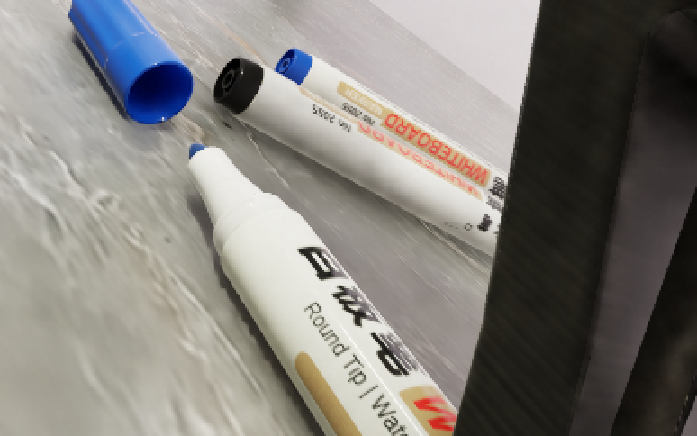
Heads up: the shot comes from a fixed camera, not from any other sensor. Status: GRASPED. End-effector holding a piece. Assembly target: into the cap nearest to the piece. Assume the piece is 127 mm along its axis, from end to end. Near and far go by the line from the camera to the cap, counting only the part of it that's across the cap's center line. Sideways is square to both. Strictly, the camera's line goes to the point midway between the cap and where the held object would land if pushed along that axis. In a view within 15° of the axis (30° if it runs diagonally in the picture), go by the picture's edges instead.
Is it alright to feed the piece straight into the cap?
Yes. It's lined up and straight, so slide it straight in.
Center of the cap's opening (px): (159, 93)
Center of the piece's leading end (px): (193, 145)
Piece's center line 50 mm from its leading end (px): (372, 399)
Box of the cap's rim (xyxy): [129, 65, 189, 121]
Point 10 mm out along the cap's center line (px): (182, 125)
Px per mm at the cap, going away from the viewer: 4.0
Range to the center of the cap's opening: 14.5 cm
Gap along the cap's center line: 16.9 mm
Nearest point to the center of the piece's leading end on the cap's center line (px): (200, 148)
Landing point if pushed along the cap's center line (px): (153, 90)
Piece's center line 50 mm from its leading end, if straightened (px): (377, 398)
